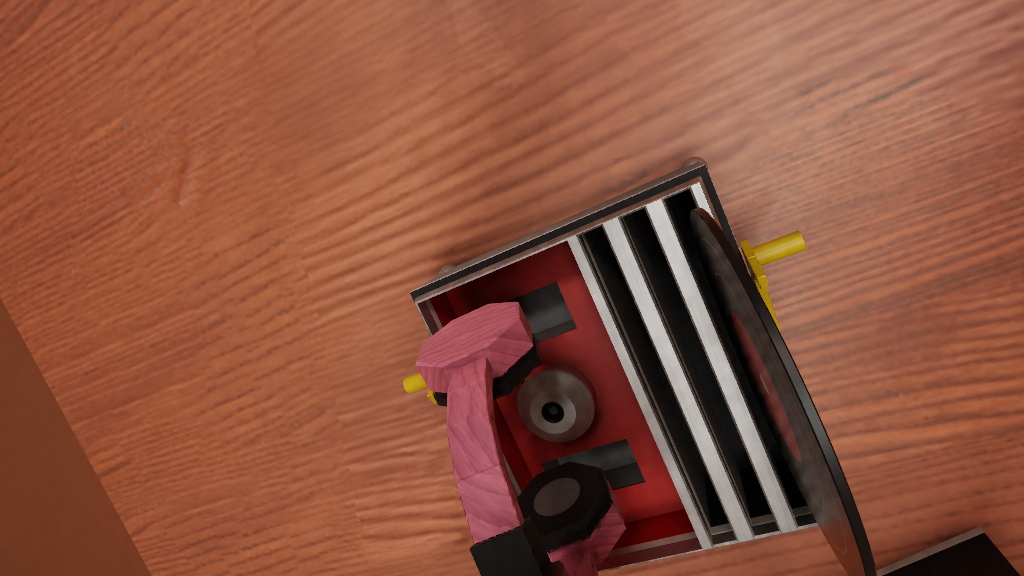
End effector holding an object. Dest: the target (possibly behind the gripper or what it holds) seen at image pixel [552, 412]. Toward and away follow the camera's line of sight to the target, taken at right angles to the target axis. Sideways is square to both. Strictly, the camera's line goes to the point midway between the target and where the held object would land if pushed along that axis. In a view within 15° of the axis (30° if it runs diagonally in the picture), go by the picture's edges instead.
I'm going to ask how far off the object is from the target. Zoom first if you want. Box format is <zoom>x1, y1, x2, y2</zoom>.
<zoom>360, 266, 670, 576</zoom>
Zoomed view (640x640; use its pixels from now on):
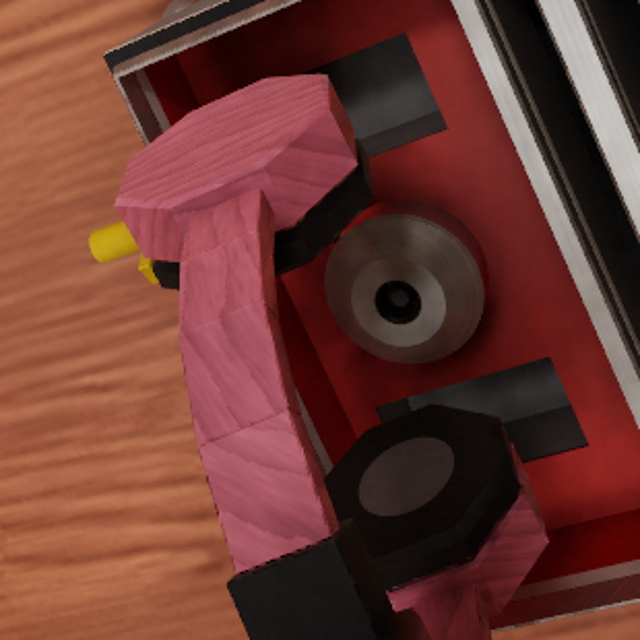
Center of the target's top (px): (397, 302)
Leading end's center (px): (338, 300)
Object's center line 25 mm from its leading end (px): (342, 365)
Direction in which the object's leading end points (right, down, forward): [-0.01, -0.31, 0.95]
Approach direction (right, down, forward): [0.25, -0.24, 0.94]
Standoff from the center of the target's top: 12.5 mm
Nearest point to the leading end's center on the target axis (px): (387, 328)
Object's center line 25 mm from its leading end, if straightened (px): (309, 355)
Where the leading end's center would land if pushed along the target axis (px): (350, 276)
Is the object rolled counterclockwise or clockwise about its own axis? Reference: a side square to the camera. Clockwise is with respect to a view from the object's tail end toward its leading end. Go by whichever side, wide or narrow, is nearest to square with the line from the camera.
Counterclockwise
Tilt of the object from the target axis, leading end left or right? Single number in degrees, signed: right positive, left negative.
-15
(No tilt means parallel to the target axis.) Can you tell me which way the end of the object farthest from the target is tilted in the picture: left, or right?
Right
